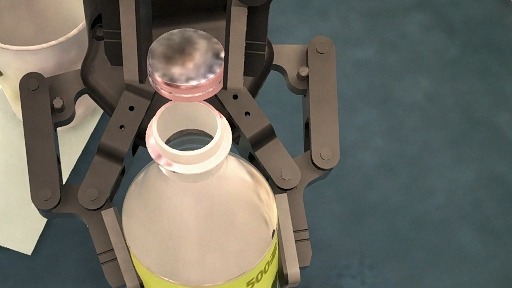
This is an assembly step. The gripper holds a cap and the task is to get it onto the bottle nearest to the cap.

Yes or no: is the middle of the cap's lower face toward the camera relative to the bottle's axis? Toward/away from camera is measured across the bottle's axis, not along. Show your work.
Leading end at [187, 72], bottle at [187, 125]
Gap along the axis ≈ 10.6 mm
Pushed straight on, it lands at [188, 89]
Its miss has a component of 35.7 px away from the camera
Scale that way ≈ 2.28 px/mm
Offset = 35.7 / 2.28 = 15.7 mm
So: No

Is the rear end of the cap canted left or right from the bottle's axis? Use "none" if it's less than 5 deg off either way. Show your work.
Leading end at [187, 72]
10 mm back along its center line: [187, 53]
If it were straight, that would be at [187, 54]
The difference has a component of 0.4 px right
At about 2.89 px/mm, that's 0.4 / 2.89 = 0.1 mm
Its rear end leans asin(0.1 / 10) = 1° that way, so its leading end points left
So: none

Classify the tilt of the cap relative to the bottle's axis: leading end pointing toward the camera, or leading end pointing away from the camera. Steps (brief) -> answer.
If it were straight, the cap would be seen about 37° from end-on
It's seen about 41° from end-on
Its rear end leans 41 - 37 = 4° away from the camera, so its leading end points toward the camera
So: Toward
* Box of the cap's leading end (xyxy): [147, 42, 227, 102]
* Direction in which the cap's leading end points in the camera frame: [-0.04, 0.60, 0.80]
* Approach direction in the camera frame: [-0.03, 0.55, 0.84]
